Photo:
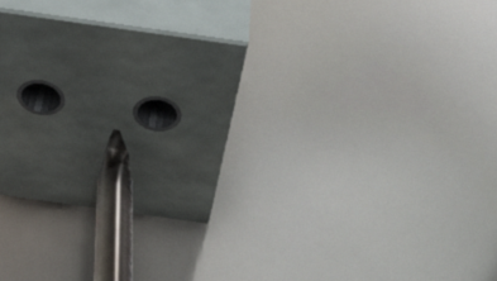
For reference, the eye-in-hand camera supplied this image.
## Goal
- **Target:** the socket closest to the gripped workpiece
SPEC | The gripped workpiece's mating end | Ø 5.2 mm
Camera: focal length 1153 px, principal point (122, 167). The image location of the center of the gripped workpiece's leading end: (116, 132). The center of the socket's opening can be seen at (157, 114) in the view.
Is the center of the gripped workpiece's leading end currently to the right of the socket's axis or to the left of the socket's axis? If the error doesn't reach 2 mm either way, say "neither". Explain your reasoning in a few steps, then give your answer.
Leading end at (116, 132), socket at (157, 114)
Gap along the axis ≈ 3.0 mm
Pushed straight in, it lands at (118, 118)
Its miss has a component of 37.8 px left
Scale that way ≈ 6.43 px/mm
Offset = 37.8 / 6.43 = 5.9 mm
=> left

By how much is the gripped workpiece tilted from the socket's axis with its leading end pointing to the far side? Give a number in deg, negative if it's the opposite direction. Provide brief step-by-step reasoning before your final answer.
If it were straight, the gripped workpiece would be seen about 46° from end-on
It's seen about 42° from end-on
Its rear end leans 46 - 42 = 4° to the near side, so its leading end points to the far side
=> 4

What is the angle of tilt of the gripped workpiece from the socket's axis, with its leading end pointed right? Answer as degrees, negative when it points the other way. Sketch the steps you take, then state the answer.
Leading end at (116, 132)
20 mm back along its center line: (114, 226)
If it were straight, that would be at (100, 231)
The difference has a component of 13.6 px right
At about 7.03 px/mm, that's 13.6 / 7.03 = 1.9 mm
Its rear end leans asin(1.9 / 20) = 5° that way, so its leading end points left
=> -5
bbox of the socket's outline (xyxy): [137, 99, 176, 128]
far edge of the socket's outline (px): (154, 128)
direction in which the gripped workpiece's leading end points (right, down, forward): [0.01, -0.69, 0.73]
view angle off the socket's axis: 45°
